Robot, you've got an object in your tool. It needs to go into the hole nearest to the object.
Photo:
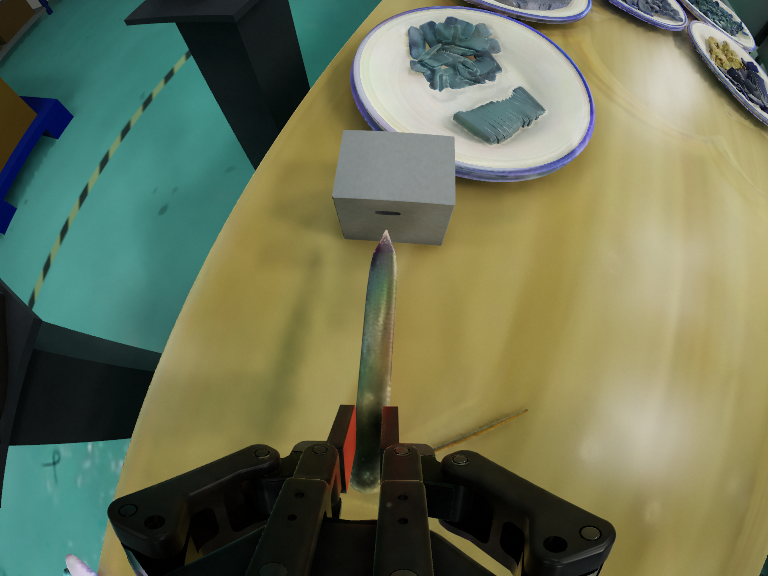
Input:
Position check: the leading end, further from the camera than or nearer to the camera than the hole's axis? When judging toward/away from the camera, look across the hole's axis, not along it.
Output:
nearer
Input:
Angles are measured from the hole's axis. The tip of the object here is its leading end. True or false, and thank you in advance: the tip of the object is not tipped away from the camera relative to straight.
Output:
False
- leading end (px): (386, 229)
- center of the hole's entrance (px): (387, 213)
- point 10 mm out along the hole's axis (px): (386, 228)
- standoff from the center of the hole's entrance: 13.1 mm
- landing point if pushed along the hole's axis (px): (388, 208)
